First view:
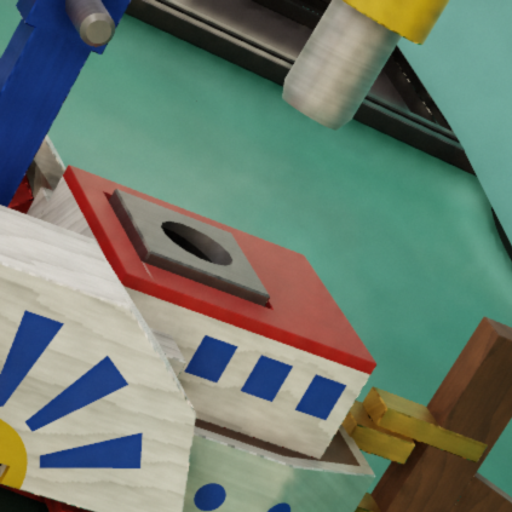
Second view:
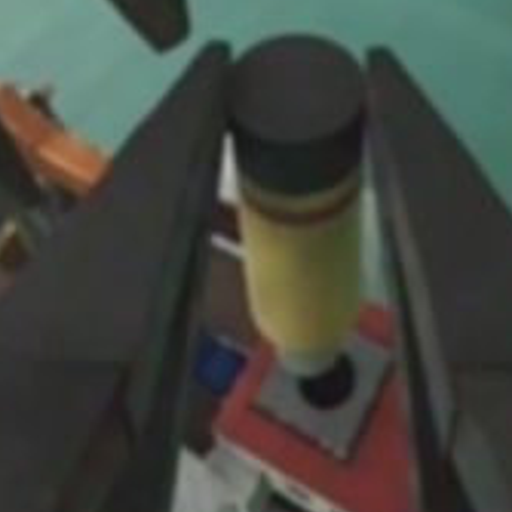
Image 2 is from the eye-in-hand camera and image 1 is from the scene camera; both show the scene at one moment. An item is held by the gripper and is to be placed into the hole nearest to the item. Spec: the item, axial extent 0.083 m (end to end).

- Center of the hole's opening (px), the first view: x=196, y=243
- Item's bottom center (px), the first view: x=309, y=113
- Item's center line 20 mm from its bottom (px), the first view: x=366, y=18
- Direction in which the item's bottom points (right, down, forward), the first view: [-0.52, 0.84, 0.13]
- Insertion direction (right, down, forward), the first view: [-0.50, 0.83, 0.25]
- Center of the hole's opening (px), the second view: x=326, y=377
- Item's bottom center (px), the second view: x=308, y=348
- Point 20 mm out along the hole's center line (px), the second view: x=315, y=341
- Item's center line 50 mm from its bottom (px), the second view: x=301, y=209
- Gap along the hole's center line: 3.28 cm
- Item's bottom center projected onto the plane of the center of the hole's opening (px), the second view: x=328, y=408
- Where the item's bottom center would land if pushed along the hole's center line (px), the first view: x=223, y=264
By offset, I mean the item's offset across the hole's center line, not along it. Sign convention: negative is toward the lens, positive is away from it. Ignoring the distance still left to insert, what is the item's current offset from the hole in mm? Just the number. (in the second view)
-6.8
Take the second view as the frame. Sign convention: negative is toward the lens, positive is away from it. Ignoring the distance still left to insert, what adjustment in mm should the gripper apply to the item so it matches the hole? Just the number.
6.8
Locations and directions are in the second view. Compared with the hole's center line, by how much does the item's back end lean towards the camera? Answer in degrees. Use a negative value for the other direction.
-1
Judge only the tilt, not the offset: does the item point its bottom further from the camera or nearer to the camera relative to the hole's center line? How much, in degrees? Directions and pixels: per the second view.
Nearer, 1 degree
